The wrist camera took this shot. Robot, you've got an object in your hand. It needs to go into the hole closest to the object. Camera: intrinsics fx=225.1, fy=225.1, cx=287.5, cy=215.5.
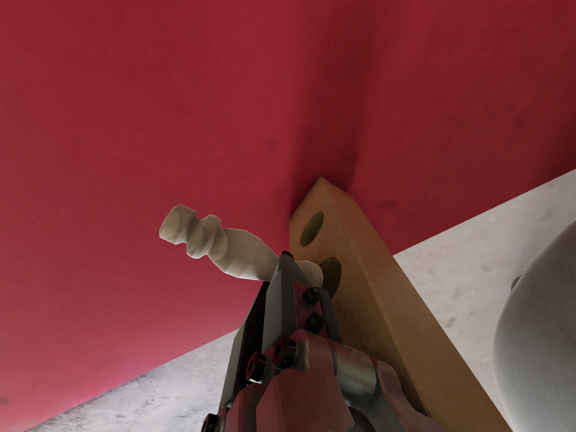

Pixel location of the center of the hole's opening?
(322, 282)
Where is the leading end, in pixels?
(311, 287)
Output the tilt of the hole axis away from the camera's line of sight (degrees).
60
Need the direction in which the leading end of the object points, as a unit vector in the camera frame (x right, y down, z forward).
[0.84, 0.49, 0.25]
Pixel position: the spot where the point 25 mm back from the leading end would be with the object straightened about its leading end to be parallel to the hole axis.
(270, 267)
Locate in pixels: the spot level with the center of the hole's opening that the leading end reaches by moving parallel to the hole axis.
(313, 288)
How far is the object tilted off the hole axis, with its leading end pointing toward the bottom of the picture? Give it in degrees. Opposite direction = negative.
1
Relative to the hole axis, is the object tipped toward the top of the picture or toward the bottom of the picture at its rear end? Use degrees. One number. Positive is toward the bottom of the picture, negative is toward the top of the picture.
-1
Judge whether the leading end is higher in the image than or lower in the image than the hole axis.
Lower
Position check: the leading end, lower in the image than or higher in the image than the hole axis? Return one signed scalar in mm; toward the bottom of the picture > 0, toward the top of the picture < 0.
4.3
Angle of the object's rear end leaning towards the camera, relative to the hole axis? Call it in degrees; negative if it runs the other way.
0
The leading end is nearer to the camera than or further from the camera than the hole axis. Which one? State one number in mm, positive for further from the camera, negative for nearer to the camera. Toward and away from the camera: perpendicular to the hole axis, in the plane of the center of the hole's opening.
6.4
